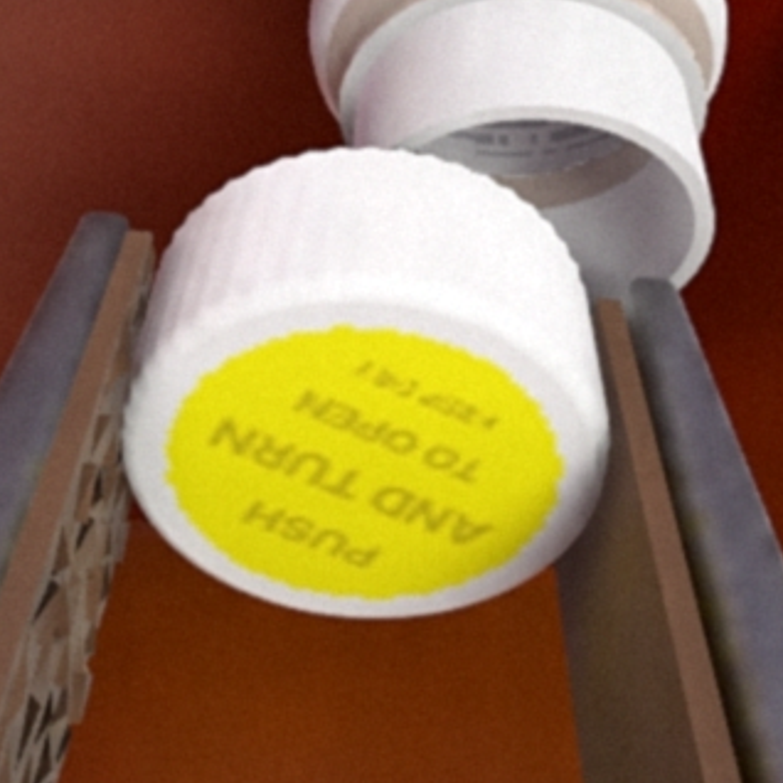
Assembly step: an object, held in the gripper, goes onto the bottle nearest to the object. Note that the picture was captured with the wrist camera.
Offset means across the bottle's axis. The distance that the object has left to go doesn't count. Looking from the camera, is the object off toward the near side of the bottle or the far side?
Far side
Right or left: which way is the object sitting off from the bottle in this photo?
left
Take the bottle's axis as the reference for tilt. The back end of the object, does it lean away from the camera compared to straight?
No
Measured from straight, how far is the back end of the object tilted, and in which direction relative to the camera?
10.2°, toward the camera
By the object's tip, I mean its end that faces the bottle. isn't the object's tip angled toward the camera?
no
